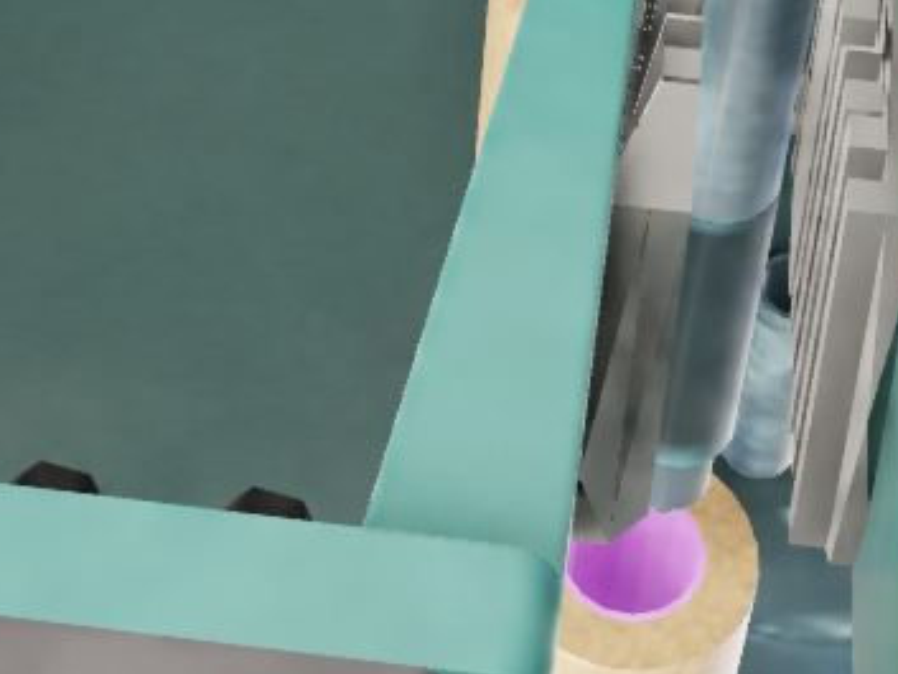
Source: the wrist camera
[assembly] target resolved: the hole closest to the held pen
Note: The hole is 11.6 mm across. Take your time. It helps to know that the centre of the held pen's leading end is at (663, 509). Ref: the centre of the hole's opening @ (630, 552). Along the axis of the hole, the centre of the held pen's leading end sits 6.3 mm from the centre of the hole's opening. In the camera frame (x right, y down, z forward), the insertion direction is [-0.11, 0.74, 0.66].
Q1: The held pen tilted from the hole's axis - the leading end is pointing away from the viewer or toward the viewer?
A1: away
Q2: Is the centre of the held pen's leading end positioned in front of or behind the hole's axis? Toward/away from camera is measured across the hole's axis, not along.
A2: behind
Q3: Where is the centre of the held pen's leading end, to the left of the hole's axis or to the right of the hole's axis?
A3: right
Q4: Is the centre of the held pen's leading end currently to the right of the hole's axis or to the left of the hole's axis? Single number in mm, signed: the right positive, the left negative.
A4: +2
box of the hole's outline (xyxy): [562, 492, 699, 614]
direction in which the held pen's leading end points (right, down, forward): [-0.10, 0.72, 0.68]
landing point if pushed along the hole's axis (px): (655, 550)
